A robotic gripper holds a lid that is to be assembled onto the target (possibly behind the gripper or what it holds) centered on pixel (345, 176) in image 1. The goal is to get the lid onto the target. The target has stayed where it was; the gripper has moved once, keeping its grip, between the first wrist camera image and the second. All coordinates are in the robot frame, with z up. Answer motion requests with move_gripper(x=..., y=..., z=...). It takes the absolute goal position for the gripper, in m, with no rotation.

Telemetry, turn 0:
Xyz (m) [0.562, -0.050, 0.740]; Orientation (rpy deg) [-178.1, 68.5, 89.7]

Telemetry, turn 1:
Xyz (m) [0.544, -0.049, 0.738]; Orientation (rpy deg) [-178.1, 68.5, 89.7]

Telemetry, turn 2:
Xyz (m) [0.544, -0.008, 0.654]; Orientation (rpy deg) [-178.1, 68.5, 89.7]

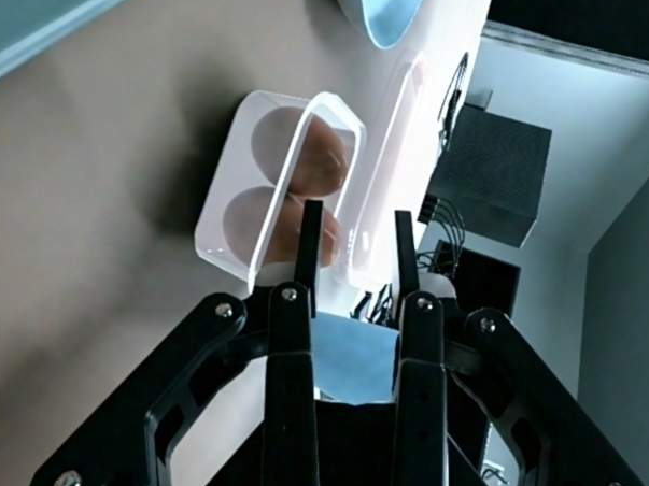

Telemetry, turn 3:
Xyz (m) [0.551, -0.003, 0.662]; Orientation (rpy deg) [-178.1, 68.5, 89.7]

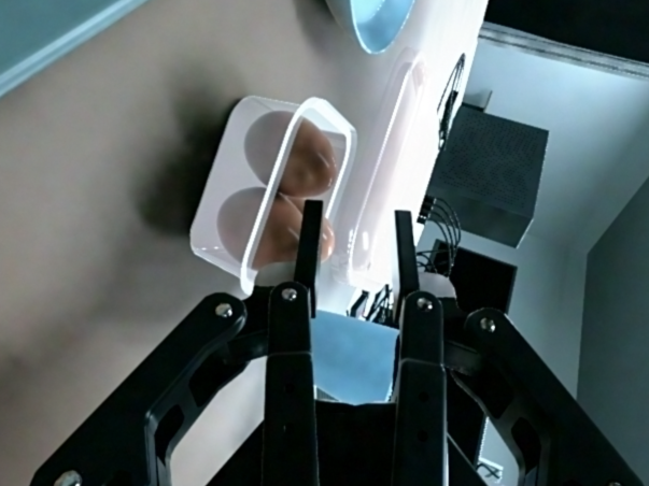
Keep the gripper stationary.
move_gripper(x=0.551, y=-0.003, z=0.662)

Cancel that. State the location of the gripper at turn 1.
[0.544, -0.049, 0.738]
